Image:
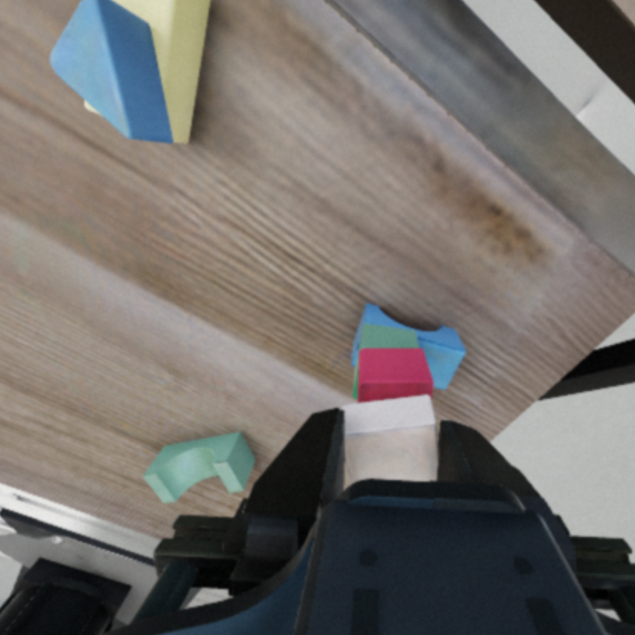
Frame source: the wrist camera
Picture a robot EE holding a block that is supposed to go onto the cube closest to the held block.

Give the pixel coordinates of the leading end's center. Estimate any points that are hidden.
[390, 430]
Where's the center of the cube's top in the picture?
[394, 413]
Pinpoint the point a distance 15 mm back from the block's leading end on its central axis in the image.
[392, 463]
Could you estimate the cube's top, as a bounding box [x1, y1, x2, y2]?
[357, 381, 434, 442]
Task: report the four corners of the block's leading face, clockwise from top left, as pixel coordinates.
[341, 403], [430, 392], [436, 454], [356, 462]
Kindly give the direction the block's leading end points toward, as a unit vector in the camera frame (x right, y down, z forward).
[0.00, -0.49, 0.87]
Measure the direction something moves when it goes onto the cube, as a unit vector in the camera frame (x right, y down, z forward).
[-0.01, -0.46, 0.89]
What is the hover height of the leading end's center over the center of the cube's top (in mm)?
14.9 mm
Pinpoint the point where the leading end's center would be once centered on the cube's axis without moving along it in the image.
[396, 439]
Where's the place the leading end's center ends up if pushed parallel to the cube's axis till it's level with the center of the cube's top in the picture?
[389, 404]
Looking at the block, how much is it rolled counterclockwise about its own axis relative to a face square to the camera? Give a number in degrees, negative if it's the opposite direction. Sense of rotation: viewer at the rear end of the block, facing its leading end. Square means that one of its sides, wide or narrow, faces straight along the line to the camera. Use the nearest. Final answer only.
6
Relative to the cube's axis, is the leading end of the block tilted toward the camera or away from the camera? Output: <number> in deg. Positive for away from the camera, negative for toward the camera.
-2
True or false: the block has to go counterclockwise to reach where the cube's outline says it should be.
False.
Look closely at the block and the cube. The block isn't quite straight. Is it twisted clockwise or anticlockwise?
anticlockwise
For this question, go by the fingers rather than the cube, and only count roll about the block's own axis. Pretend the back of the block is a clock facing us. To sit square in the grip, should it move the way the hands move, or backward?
It should move the way the hands move, 12°.
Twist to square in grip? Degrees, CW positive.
+12°
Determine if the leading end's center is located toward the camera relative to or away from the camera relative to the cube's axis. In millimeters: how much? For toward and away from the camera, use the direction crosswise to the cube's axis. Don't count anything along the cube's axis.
toward, 4.6 mm
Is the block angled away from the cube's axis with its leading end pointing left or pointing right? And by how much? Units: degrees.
right, 1°
